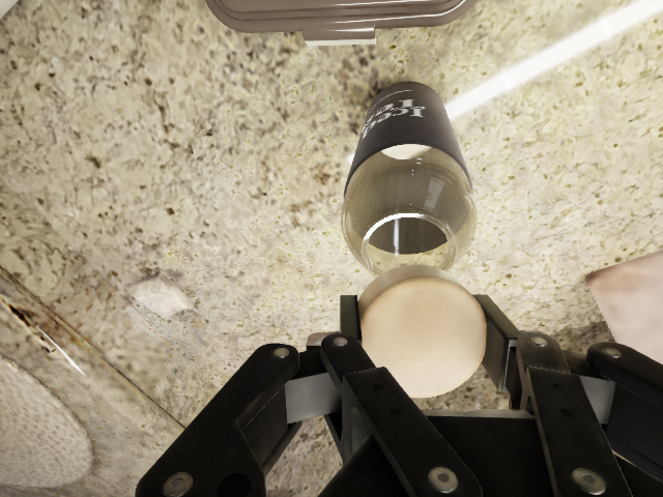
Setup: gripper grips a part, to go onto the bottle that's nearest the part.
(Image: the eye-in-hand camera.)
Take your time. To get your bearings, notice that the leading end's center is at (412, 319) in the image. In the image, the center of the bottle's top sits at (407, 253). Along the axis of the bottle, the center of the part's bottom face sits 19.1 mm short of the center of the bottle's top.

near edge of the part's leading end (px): (407, 263)
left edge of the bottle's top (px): (360, 254)
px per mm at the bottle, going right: 2.3
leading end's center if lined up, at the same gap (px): (407, 280)
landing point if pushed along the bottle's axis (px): (411, 290)
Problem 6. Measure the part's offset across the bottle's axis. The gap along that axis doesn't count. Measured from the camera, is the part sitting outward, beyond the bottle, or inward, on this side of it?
Outward
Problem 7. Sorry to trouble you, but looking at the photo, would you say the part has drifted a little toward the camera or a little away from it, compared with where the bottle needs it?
away
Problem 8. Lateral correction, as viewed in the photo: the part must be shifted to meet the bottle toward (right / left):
Left
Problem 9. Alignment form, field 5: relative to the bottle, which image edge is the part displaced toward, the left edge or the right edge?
Right edge
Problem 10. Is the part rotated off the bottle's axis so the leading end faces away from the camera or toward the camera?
away
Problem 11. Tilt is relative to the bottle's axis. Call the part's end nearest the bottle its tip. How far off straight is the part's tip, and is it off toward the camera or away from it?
19.5°, away from the camera
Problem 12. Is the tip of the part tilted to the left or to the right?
The tip is tilted to the left.
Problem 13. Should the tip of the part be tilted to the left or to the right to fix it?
The tip should be tilted to the right.
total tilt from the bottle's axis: 21.6°
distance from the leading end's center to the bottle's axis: 21 mm
